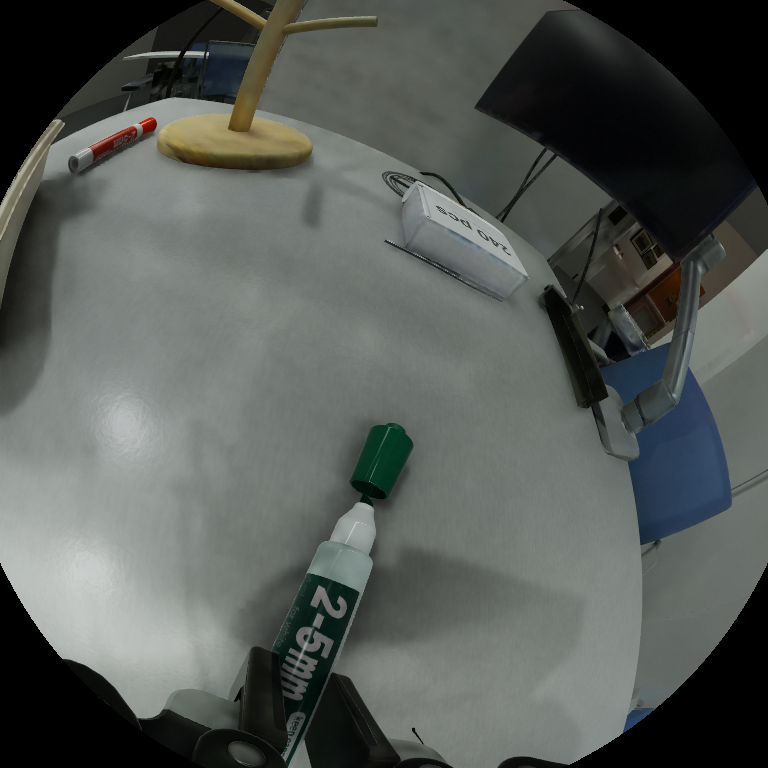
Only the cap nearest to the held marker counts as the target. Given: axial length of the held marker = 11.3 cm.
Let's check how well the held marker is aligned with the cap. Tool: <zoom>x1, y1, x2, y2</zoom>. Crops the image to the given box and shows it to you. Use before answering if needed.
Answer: <zoom>300, 440, 440, 580</zoom>
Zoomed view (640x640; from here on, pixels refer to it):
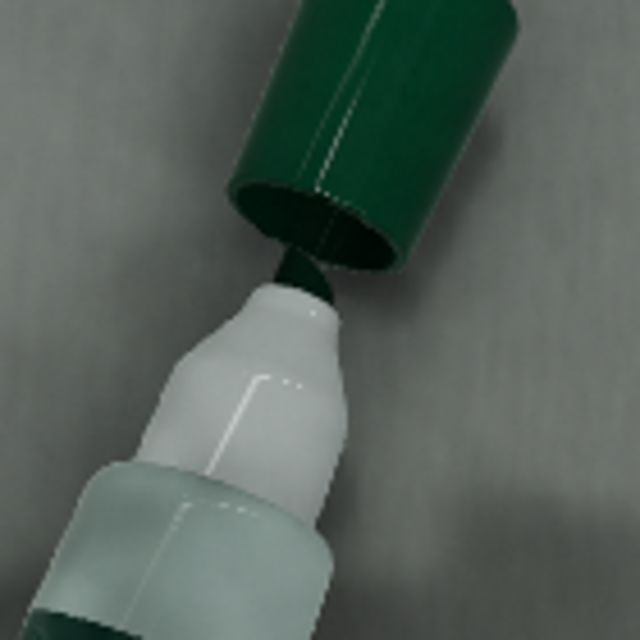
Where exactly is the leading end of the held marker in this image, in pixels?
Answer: (303, 253)
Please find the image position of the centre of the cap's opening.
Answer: (315, 229)
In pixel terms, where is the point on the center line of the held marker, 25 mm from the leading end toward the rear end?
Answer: (185, 550)
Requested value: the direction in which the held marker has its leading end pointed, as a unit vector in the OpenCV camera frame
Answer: [0.28, -0.60, 0.75]
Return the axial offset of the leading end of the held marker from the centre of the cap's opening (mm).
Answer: 3.1 mm
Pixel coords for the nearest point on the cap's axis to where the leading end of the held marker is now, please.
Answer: (299, 262)
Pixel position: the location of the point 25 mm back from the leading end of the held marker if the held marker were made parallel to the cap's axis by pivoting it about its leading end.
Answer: (166, 551)
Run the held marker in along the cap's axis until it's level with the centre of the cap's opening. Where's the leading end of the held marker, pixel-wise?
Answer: (319, 218)
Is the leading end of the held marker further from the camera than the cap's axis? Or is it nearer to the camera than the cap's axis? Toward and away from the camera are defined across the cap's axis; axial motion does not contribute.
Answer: Nearer
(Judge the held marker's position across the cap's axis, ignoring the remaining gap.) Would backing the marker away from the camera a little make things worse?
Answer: No
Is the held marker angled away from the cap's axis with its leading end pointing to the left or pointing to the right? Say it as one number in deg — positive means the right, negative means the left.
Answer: -2.6
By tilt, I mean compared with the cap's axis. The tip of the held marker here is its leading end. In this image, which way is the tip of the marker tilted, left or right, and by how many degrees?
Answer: Left, 2.6 degrees
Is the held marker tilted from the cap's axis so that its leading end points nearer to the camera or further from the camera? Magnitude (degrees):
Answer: Further, 9.1°
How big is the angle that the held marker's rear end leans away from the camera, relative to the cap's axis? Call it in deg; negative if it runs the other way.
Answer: -9.1
